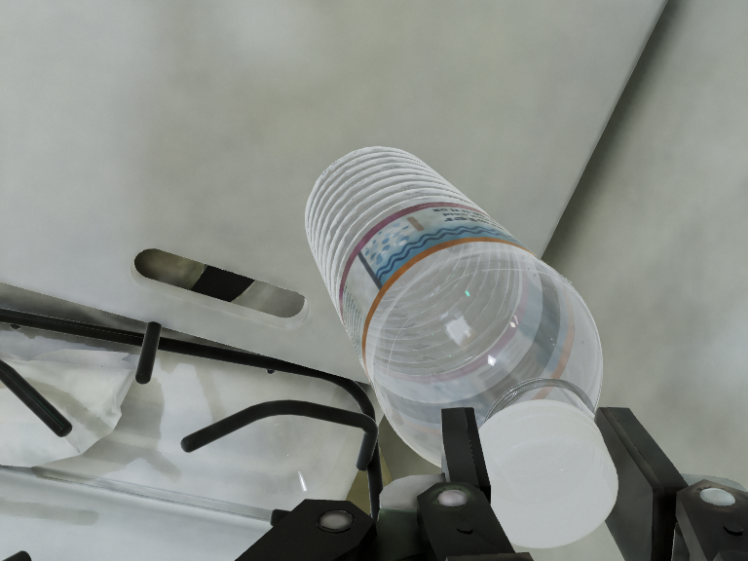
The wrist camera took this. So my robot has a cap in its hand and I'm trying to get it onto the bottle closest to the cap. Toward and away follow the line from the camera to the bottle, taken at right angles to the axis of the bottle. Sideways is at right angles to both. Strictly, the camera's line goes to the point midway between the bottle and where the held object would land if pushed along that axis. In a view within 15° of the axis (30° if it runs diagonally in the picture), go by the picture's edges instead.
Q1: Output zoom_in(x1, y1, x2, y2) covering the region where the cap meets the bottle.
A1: zoom_in(270, 211, 620, 561)
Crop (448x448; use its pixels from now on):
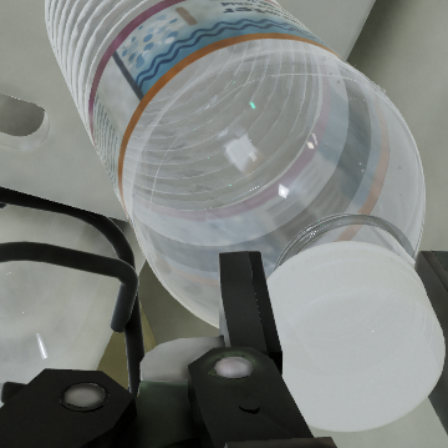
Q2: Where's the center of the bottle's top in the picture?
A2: (347, 285)
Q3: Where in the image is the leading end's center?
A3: (339, 315)
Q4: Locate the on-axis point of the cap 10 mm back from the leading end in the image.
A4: (353, 355)
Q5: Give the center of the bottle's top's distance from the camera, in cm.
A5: 18.4 cm
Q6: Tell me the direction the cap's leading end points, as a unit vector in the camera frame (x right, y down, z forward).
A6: [-0.02, -0.41, 0.91]
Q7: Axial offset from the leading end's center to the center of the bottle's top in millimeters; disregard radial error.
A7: 15 mm
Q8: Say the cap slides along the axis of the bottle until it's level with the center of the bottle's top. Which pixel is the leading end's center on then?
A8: (303, 265)
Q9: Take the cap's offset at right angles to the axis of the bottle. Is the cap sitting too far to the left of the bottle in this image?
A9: Yes
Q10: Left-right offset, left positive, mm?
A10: 4 mm
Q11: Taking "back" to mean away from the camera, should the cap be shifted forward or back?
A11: back
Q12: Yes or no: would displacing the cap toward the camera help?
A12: No
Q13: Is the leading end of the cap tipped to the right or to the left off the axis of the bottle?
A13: right
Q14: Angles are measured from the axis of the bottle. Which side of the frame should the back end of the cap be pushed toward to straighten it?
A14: Right
